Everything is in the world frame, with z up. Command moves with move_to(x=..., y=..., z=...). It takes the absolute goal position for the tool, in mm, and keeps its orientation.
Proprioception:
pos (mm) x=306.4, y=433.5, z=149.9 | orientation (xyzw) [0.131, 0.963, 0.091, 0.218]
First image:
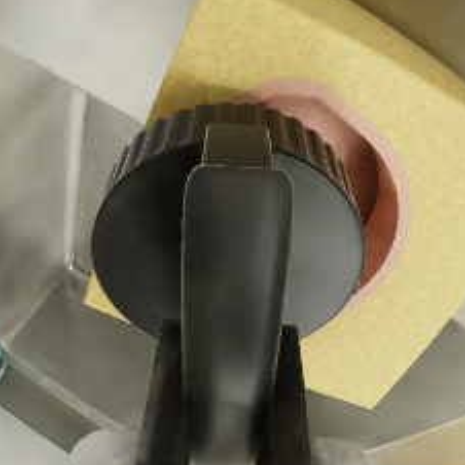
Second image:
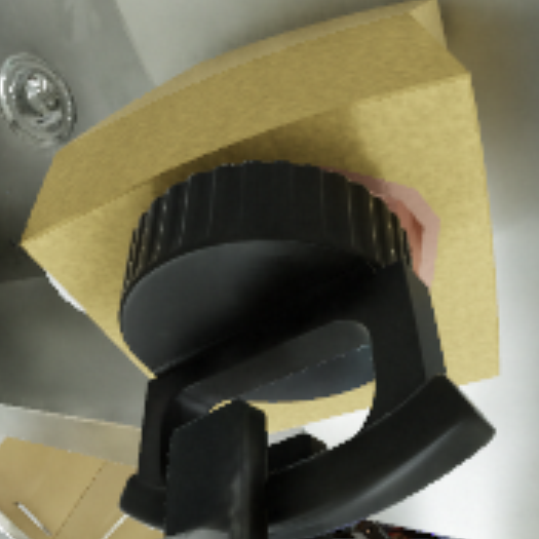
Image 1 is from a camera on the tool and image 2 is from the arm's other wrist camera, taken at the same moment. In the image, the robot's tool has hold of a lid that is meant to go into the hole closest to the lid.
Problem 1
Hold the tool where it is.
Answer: move_to(x=306.4, y=433.5, z=149.9)
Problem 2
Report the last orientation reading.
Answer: [0.131, 0.963, 0.091, 0.218]
